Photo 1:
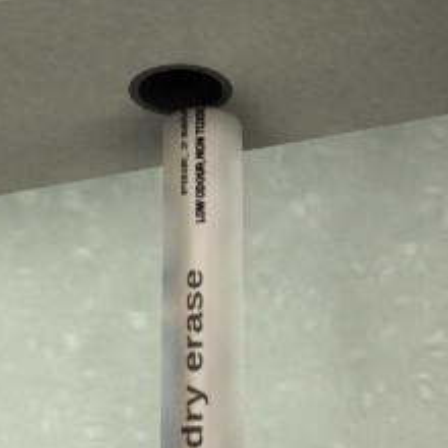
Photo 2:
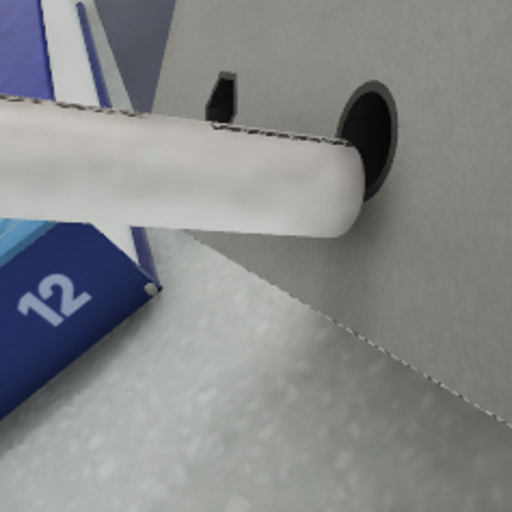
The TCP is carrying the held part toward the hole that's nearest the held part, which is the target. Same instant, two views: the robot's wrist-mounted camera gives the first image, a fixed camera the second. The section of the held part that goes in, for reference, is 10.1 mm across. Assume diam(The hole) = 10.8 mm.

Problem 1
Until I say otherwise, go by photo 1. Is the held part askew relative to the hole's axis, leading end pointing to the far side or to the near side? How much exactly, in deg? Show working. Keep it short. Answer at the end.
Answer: Leading end at (202,122)
30 mm back along its center line: (202,342)
If it were straight, that would be at (200,341)
The difference has a component of 1.1 px to the far side
At about 2.47 px/mm, that's 1.1 / 2.47 = 0.4 mm
Its tail end leans asin(0.4 / 30) = 1° that way, so its leading end points to the near side
Answer: near side, 1°
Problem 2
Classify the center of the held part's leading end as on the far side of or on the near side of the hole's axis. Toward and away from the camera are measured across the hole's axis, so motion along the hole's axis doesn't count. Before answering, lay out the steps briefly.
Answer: Photo 1: leading end at (202,122), hole at (180,91)
Photo 2: leading end at (343,188), hole at (364,140)
Let g be the gap along the axis, d the offset away from photo 1's camera, and s the offset to the right in photo 1
s ≈ 2.9 mm
In photo 1 it looks 3.9 mm out along the axis: 0.87 g + 0.49 d - 0.01 s = 3.9
In photo 2 it looks 5.3 mm across the axis (down is positive): 0.91 d + 0.42 s = 5.3
Solving: g = 2.0 mm, d = 4.5 mm
Answer: far side
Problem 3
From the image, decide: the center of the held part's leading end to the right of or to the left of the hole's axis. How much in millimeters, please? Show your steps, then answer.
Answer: Leading end at (202,122), hole at (180,91)
Gap along the axis ≈ 2.0 mm
Pushed straight in, it lands at (202,108)
Its miss has a component of 22.3 px right
Scale that way ≈ 7.74 px/mm
Offset = 22.3 / 7.74 = 2.9 mm
Answer: right, 2.9 mm
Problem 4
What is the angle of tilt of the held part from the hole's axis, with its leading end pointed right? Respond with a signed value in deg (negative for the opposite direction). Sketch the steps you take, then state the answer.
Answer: Leading end at (202,122)
30 mm back along its center line: (202,342)
If it were straight, that would be at (200,341)
The difference has a component of 1.7 px right
At about 8.15 px/mm, that's 1.7 / 8.15 = 0.2 mm
Its tail end leans asin(0.2 / 30) = 0° that way
Answer: 0
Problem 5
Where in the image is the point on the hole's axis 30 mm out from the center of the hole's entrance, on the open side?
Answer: (177,313)
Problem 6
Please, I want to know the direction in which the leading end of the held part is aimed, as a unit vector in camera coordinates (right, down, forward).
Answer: [0.01, -0.95, 0.30]
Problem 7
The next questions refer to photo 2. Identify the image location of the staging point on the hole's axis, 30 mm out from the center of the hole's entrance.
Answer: (79,96)
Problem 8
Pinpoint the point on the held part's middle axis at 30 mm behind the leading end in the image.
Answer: (42,159)
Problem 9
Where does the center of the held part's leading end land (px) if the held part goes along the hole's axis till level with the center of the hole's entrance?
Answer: (359,190)
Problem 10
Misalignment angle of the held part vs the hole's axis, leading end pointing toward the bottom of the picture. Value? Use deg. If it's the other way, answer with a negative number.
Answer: -1
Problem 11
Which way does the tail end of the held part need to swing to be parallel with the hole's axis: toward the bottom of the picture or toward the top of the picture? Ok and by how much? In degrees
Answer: up, 1°
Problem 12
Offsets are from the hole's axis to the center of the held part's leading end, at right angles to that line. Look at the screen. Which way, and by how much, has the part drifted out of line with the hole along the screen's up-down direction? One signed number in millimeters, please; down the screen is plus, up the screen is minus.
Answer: +5.3 mm
